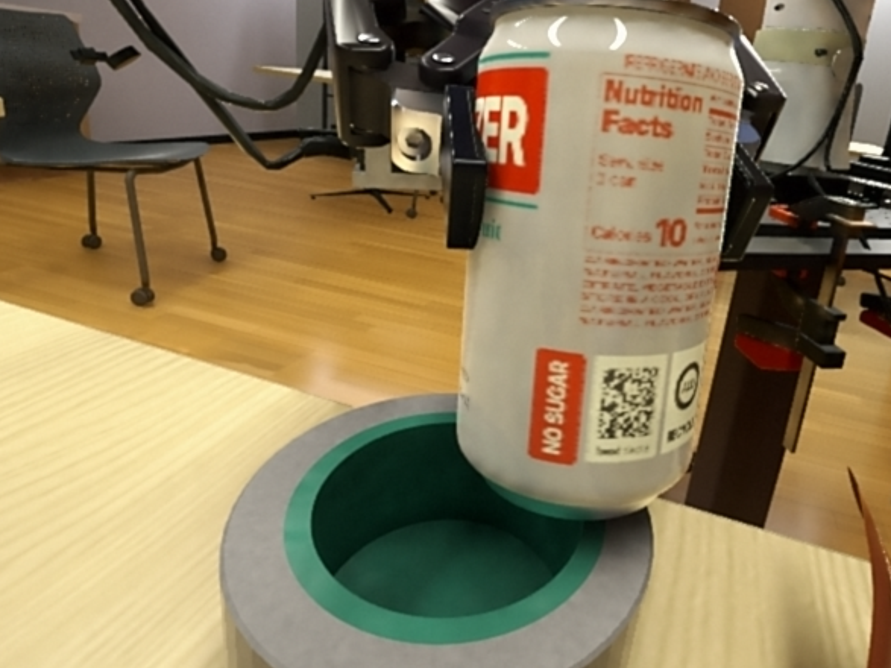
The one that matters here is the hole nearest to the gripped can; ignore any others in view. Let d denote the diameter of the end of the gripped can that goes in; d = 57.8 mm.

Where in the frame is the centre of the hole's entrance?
(453, 499)
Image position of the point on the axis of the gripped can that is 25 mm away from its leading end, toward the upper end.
(580, 369)
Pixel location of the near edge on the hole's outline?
(422, 617)
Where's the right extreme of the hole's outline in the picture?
(583, 513)
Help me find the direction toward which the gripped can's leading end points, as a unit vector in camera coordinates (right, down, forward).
[-0.09, 0.98, 0.17]
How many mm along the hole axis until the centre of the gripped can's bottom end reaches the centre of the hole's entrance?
4.3 mm
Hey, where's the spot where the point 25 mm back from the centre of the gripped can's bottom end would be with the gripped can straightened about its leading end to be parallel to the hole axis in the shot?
(585, 375)
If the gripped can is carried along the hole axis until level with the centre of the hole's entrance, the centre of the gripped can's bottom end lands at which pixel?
(569, 478)
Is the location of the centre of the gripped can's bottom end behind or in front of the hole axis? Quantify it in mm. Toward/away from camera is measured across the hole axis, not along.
11.9 mm behind
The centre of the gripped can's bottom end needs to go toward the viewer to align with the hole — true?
yes
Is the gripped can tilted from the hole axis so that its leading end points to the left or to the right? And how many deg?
3° right
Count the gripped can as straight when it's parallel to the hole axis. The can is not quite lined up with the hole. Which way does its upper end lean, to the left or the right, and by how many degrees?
To the left, 3°
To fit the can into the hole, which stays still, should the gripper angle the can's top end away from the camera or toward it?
Angle the top end 7 degrees toward the camera.
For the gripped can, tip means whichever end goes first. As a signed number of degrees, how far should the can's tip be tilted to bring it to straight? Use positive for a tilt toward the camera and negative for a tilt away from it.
-7°
